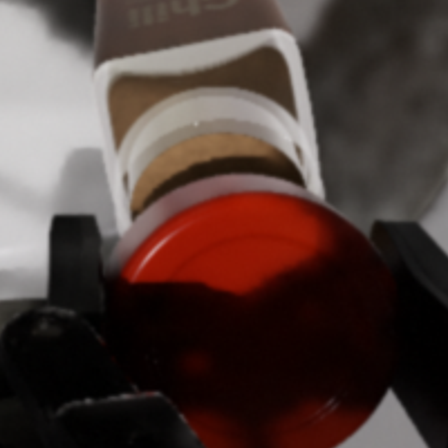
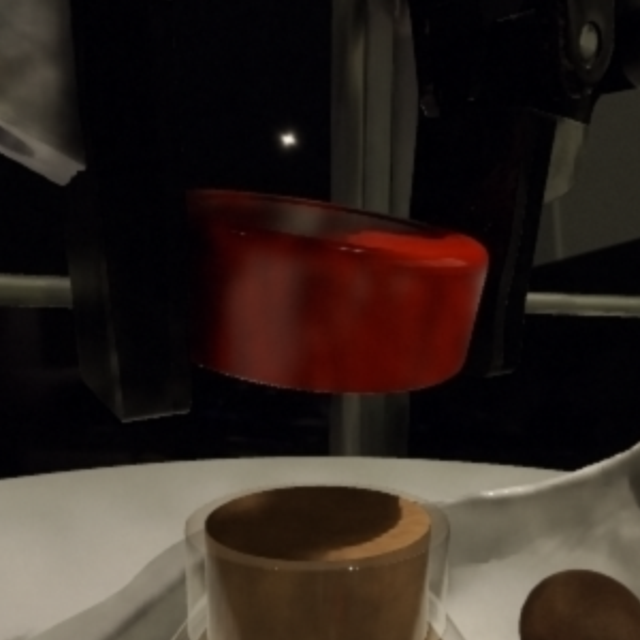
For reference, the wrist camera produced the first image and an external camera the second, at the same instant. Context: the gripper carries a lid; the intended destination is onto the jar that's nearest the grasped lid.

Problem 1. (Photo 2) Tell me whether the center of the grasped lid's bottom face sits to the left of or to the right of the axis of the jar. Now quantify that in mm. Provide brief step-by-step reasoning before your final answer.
Leading end at (310, 329), jar at (319, 514)
Gap along the axis ≈ 26.8 mm
Pushed straight on, it lands at (309, 511)
Its miss has a component of 10.2 px to the left
Scale that way ≈ 6.76 px/mm
Offset = 10.2 / 6.76 = 1.5 mm
Answer: Left, 1.5 mm
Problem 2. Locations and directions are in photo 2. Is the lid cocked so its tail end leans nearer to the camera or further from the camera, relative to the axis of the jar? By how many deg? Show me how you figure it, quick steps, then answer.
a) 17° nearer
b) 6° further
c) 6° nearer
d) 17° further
If it were straight, the lid would be seen about 90° from end-on
It's seen about 73° from end-on
Its tail end leans 90 - 73 = 17° nearer to the camera, so its leading end points further from the camera
Answer: a
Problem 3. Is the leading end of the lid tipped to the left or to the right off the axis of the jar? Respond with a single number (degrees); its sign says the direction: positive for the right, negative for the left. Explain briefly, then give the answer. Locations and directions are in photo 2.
Leading end at (310, 329)
10 mm back along its center line: (319, 257)
If it were straight, that would be at (310, 256)
The difference has a component of 8.7 px to the right
At about 7.38 px/mm, that's 8.7 / 7.38 = 1.2 mm
Its tail end leans asin(1.2 / 10) = 7° that way, so its leading end points to the left
Answer: -7
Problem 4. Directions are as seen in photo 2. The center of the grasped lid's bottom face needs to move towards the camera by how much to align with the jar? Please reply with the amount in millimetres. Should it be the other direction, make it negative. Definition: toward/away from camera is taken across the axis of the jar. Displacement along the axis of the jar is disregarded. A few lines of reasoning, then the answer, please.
Photo 2: leading end at (310, 329), jar at (319, 514)
Photo 1: leading end at (236, 306), jar at (219, 211)
Let g be the gap along the axis, d the offset away from photo 2's camera, and s the offset to the right in photo 2
s ≈ -1.5 mm
In photo 2 it looks 25.8 mm out along the axis: 0.95 g + 0.32 d = 25.8
In photo 1 it looks 0.1 mm across the axis (right is positive): -0.71 d - 0.71 s = 0.1
Solving: g = 26.7 mm, d = 1.4 mm
Answer: +1.4
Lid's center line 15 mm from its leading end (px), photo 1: (255, 337)
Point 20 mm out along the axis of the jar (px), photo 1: (229, 272)
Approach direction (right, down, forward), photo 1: [0.10, -0.45, 0.89]
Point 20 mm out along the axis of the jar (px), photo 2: (320, 378)
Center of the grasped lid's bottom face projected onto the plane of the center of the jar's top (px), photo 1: (221, 220)
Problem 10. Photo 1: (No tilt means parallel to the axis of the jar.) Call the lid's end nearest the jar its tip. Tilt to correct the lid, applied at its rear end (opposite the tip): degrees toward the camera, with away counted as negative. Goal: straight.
-17°
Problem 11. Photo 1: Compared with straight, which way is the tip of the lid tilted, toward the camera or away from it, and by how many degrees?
Away from the camera, 17°
